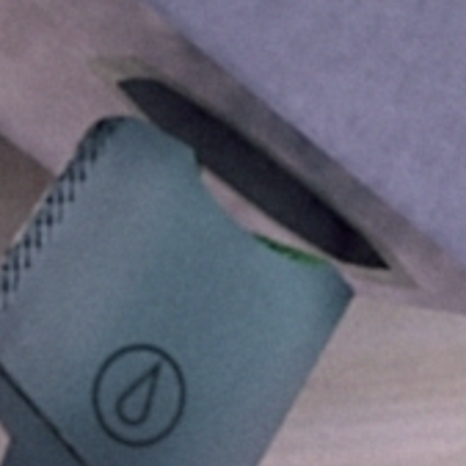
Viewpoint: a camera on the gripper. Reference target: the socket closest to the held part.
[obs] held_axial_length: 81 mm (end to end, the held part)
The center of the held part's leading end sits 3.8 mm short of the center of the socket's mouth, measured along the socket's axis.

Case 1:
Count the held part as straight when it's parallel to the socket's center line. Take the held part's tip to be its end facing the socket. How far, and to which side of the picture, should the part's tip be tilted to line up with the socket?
2° to the right
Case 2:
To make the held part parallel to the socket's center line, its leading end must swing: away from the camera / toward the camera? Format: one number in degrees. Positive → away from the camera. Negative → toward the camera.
-5
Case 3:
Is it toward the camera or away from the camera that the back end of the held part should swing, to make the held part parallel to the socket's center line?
Away
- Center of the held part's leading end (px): (223, 209)
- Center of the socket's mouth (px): (254, 176)
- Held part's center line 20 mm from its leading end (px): (90, 429)
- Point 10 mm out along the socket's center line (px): (185, 282)
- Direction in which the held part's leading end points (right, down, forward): [0.52, -0.84, 0.18]
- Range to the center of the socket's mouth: 12.2 cm
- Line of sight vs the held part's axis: 72 deg
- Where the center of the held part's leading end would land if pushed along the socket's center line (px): (250, 168)
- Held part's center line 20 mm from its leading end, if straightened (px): (81, 426)
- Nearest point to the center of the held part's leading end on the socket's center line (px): (227, 217)
